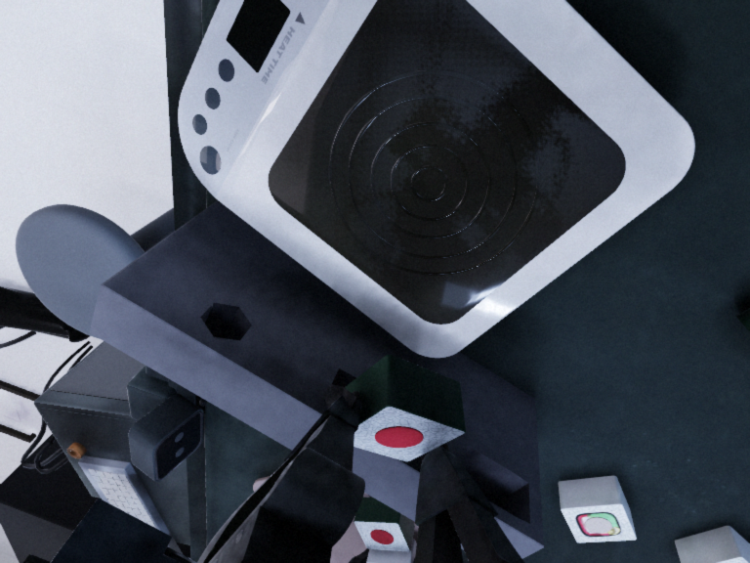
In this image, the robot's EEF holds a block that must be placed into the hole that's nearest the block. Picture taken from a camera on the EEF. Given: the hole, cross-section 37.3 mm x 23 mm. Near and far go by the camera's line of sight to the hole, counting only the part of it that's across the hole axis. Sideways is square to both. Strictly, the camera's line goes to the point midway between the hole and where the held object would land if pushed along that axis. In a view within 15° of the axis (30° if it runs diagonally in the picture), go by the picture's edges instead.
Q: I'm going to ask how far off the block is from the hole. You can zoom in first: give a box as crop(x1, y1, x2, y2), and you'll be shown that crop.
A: crop(190, 263, 490, 563)
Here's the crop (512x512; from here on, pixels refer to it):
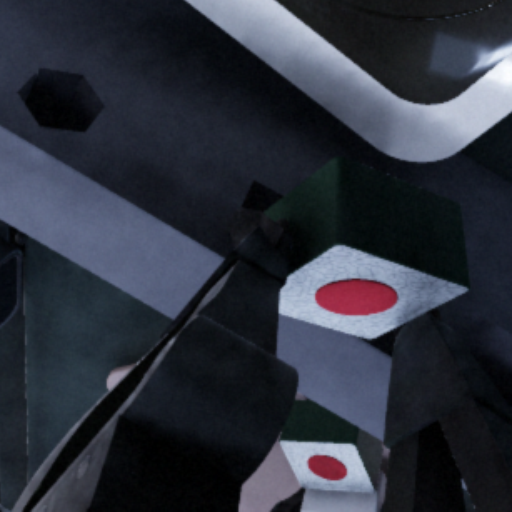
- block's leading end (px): (310, 281)
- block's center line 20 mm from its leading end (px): (359, 250)
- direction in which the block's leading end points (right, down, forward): [-0.56, 0.54, 0.62]
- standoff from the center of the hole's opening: 11 mm
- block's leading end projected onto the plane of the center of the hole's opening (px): (290, 302)

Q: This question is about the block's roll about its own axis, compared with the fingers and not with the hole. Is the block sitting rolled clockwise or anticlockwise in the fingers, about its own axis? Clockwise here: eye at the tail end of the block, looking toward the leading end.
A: anticlockwise

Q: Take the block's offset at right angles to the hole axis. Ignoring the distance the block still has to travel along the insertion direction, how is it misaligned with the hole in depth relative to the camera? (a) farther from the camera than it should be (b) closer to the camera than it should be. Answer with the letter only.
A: b

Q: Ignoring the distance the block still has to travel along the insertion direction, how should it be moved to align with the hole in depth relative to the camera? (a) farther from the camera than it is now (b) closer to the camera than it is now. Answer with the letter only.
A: a

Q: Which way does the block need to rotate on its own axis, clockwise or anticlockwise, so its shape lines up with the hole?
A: clockwise

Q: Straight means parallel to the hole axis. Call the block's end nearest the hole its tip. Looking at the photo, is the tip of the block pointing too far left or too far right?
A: It's pointing too far left.
